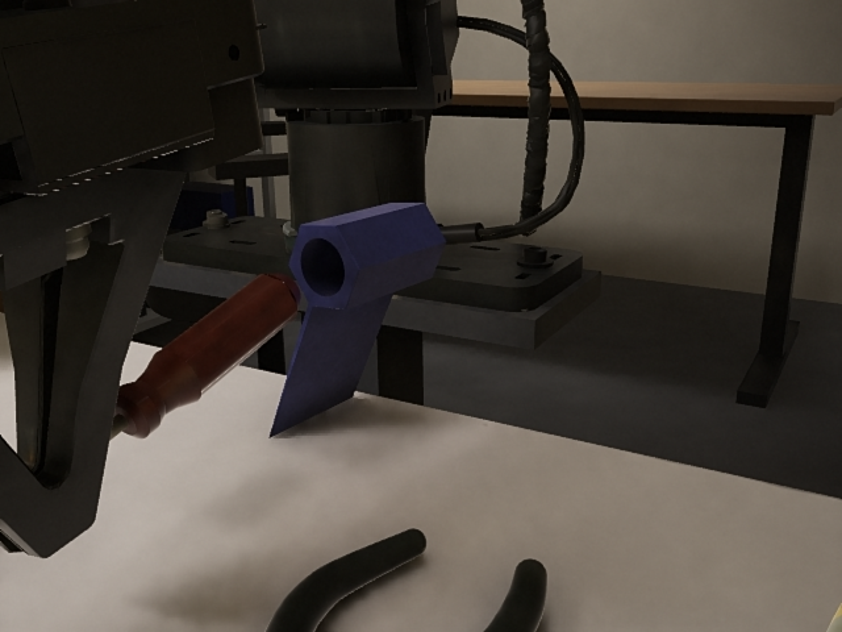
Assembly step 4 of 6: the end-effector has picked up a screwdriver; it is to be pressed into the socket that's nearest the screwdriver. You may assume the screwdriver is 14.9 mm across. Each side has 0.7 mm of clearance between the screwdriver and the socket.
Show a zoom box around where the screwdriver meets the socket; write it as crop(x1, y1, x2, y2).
crop(120, 130, 440, 450)
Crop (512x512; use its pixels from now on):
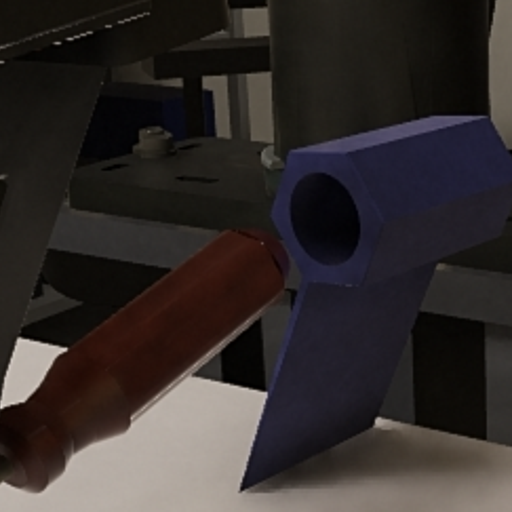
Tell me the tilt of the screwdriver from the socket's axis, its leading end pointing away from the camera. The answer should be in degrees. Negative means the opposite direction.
1
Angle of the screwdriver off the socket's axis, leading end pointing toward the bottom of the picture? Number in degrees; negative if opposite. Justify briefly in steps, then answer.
Leading end at [269, 252]
50 mm back along its center line: [56, 422]
If it were straight, that would be at [10, 334]
The difference has a component of 97.8 px toward the bottom of the picture
At about 7.14 px/mm, that's 97.8 / 7.14 = 13.7 mm
Its rear end leans asin(13.7 / 50) = 16° that way, so its leading end points toward the top of the picture
Final answer: -16
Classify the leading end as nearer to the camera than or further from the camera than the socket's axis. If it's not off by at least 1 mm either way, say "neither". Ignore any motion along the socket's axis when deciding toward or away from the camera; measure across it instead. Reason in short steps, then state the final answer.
Leading end at [269, 252], socket at [324, 219]
Gap along the axis ≈ 10.6 mm
Pushed straight in, it lands at [313, 238]
Its miss has a component of 16.2 px further from the camera
Scale that way ≈ 4.05 px/mm
Offset = 16.2 / 4.05 = 4.0 mm
Final answer: further
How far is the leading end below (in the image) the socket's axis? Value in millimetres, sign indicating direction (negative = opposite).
2.6
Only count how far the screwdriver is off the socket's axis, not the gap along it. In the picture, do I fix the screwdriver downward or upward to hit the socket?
Fix it upward in the picture.
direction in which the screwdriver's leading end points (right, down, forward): [0.49, -0.50, 0.72]
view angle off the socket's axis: 46°
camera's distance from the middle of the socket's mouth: 23.4 cm
